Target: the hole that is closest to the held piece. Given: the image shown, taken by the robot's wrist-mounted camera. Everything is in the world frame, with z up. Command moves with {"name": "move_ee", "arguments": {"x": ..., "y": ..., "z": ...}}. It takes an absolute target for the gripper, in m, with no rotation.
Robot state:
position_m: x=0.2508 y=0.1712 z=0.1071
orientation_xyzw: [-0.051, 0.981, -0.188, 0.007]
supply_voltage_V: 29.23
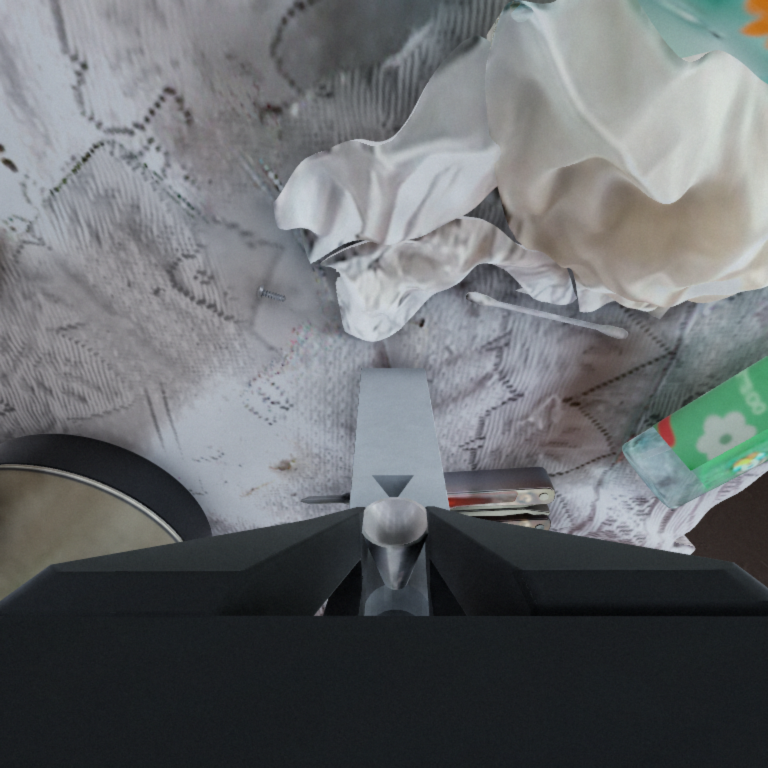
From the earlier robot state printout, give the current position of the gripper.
x=0.2508 y=0.1712 z=0.1071
